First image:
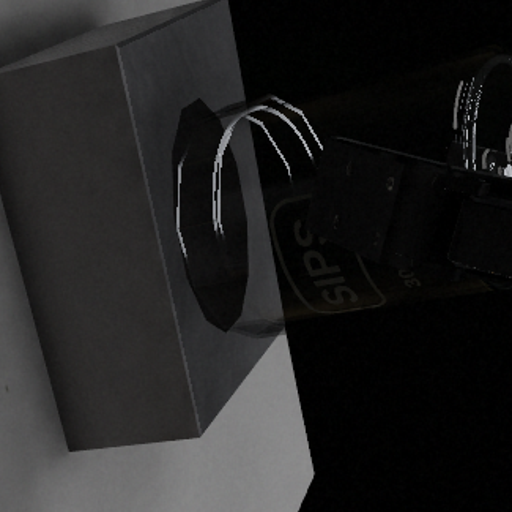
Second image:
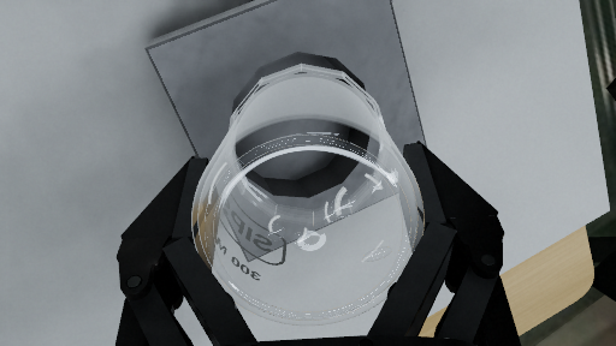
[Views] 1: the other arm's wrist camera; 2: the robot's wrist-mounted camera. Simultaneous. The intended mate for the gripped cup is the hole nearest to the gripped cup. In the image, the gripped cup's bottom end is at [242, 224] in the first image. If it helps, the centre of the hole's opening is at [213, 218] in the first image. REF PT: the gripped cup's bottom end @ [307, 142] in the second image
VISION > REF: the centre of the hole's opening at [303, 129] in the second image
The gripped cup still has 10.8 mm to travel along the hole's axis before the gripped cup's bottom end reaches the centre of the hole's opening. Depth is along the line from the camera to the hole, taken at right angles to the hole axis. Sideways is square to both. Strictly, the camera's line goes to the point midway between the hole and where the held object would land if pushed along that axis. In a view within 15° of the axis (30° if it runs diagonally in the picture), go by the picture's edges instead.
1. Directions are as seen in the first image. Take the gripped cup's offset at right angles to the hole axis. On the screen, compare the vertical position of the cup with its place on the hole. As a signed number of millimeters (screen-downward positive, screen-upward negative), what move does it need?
-3.8 mm
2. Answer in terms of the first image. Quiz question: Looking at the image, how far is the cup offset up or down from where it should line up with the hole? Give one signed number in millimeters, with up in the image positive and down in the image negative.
-3.8 mm
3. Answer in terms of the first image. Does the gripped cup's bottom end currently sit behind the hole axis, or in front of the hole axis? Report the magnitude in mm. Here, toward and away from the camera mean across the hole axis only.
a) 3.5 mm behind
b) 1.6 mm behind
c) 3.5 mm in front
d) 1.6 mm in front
d
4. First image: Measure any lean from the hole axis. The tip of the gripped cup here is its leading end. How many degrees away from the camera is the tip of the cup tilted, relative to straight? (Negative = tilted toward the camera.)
16°
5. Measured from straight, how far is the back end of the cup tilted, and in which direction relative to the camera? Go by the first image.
16°, toward the camera
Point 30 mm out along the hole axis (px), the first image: [296, 202]
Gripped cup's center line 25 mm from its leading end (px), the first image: [305, 210]
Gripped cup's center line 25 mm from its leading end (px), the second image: [307, 158]
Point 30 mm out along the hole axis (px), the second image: [321, 144]
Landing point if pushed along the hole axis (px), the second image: [301, 136]
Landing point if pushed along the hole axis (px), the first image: [213, 229]
